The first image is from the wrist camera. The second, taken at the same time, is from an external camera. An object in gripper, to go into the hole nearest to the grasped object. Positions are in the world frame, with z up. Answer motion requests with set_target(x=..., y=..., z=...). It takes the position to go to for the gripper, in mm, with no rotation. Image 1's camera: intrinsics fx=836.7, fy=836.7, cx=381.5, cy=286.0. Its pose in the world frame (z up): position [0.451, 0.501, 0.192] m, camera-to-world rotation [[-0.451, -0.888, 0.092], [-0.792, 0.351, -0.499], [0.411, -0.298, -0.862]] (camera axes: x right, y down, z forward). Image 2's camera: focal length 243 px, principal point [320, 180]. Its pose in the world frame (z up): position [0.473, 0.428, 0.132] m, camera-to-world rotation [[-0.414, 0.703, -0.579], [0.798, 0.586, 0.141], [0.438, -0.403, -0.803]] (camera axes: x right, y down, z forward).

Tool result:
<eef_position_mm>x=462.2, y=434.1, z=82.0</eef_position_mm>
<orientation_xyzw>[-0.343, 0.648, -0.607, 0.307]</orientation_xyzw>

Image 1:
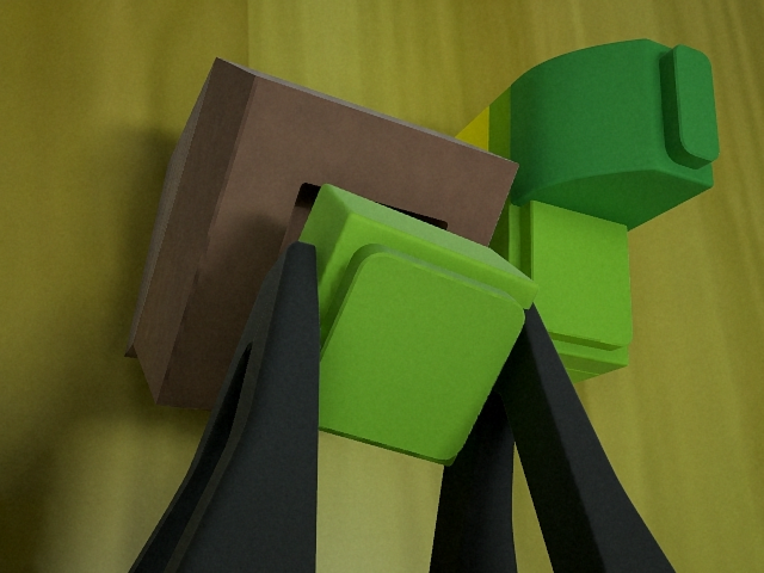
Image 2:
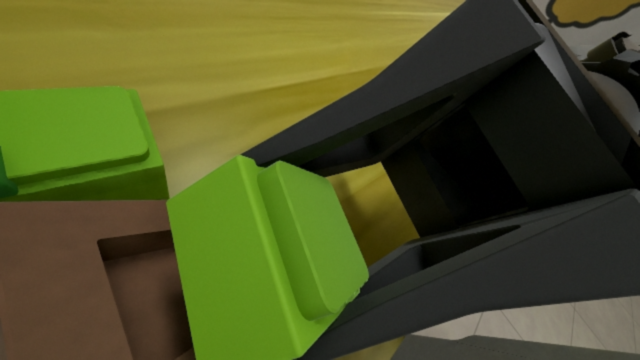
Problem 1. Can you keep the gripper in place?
set_target(x=462.2, y=434.1, z=82.0)
